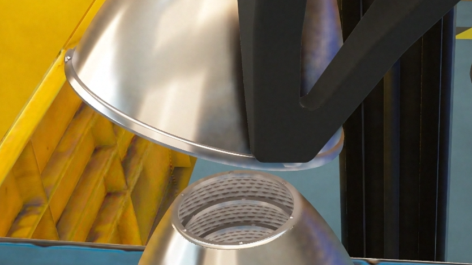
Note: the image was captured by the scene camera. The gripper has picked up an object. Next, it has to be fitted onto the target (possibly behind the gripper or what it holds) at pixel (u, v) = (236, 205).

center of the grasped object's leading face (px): [206, 101]
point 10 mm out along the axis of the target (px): [233, 172]
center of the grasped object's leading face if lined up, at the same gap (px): [229, 133]
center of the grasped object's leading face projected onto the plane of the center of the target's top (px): [214, 170]

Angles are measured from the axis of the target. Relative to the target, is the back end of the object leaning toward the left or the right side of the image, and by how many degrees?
Toward the right side, 22 degrees

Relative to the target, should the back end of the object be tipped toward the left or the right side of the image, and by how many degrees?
Toward the left side, 22 degrees

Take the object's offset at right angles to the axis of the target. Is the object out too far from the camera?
Yes

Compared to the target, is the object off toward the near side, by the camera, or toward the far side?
Toward the far side, 17 mm.

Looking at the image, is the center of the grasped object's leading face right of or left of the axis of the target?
left

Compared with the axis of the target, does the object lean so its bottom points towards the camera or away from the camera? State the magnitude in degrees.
towards, 8 degrees

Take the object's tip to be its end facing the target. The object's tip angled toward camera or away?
toward
